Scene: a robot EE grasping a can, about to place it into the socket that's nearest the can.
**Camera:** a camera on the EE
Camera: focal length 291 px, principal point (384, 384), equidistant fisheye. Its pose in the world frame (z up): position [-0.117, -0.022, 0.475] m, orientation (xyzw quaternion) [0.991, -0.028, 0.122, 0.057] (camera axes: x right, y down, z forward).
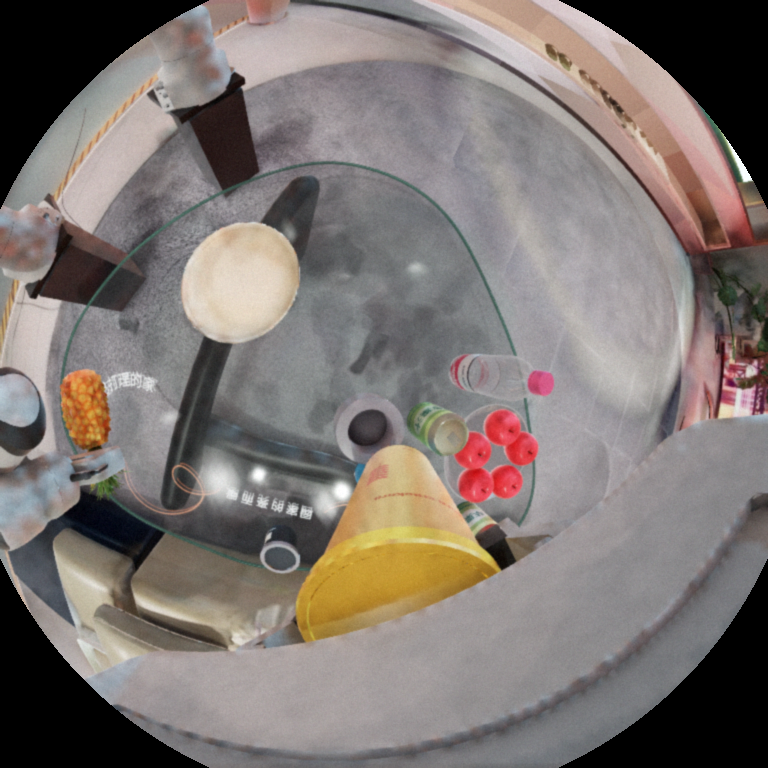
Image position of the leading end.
(398, 479)
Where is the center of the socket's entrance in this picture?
(370, 431)
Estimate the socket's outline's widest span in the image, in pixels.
46
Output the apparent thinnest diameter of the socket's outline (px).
43
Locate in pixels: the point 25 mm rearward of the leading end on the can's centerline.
(398, 486)
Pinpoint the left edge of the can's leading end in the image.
(363, 480)
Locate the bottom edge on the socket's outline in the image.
(371, 453)
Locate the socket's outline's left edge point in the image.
(348, 433)
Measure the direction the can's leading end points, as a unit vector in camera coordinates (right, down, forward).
[0.04, 0.07, 1.00]
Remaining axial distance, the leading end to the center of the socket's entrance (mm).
Can't tell exactly from this far: about 177 to 223 mm. A closer look would settle it.
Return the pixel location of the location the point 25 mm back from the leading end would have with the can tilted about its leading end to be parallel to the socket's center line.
(406, 490)
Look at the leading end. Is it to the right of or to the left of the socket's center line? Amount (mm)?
11.2 mm left
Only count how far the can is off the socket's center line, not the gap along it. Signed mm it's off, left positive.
11.2 mm
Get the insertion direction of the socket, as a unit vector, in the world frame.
[0.00, 0.00, -1.00]
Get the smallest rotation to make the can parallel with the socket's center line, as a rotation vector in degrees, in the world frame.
[11, 16, 0]
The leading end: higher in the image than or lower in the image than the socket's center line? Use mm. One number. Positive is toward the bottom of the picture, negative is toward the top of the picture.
-3.9
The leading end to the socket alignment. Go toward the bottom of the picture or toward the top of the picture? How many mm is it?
3.9 mm down
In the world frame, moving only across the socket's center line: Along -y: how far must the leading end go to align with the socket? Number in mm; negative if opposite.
4.4
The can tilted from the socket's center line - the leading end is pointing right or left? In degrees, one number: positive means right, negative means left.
16
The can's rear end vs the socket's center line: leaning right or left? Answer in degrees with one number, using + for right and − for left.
-16
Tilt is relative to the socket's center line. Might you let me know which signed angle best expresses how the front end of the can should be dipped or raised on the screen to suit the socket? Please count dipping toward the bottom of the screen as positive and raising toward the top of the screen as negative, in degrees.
-10°
